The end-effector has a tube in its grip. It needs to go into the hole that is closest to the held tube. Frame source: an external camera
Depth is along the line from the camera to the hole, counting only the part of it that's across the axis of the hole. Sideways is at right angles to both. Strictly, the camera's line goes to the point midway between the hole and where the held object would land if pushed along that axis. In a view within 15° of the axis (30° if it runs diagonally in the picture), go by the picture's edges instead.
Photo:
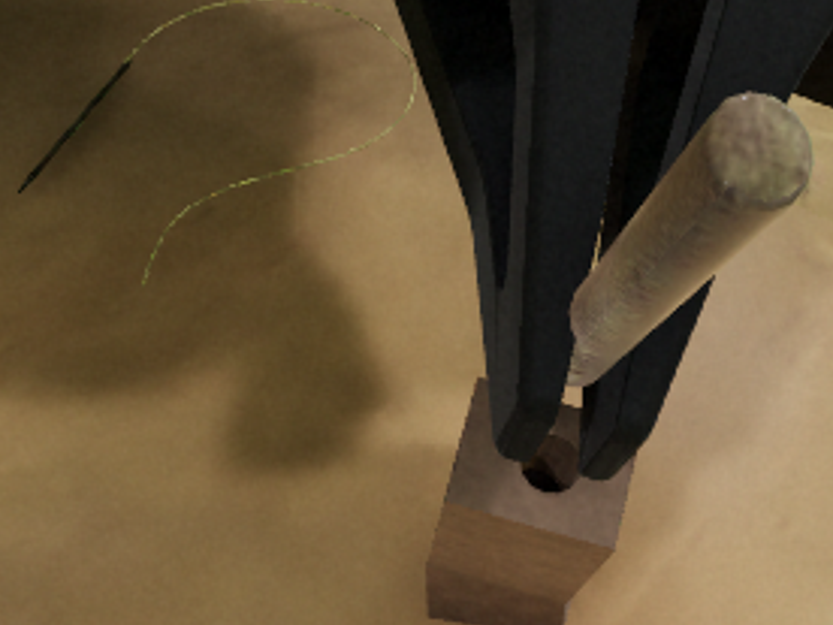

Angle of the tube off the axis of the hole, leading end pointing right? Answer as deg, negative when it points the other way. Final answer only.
-5
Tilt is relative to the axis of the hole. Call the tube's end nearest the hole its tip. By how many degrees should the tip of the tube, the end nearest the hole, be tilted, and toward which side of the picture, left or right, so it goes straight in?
5° to the right
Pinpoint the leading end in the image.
(572, 354)
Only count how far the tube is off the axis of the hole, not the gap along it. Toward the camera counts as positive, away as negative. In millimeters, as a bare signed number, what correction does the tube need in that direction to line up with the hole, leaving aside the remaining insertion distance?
1.2
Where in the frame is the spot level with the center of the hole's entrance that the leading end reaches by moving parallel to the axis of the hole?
(531, 443)
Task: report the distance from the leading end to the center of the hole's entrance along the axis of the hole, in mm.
28.3 mm
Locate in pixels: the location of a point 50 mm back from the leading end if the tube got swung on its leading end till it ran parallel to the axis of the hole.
(719, 33)
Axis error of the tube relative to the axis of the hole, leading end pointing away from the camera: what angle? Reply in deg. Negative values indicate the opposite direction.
8
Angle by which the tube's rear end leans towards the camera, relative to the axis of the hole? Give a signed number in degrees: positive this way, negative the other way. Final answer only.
8
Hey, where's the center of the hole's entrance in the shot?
(550, 463)
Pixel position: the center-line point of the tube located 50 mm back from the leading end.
(741, 171)
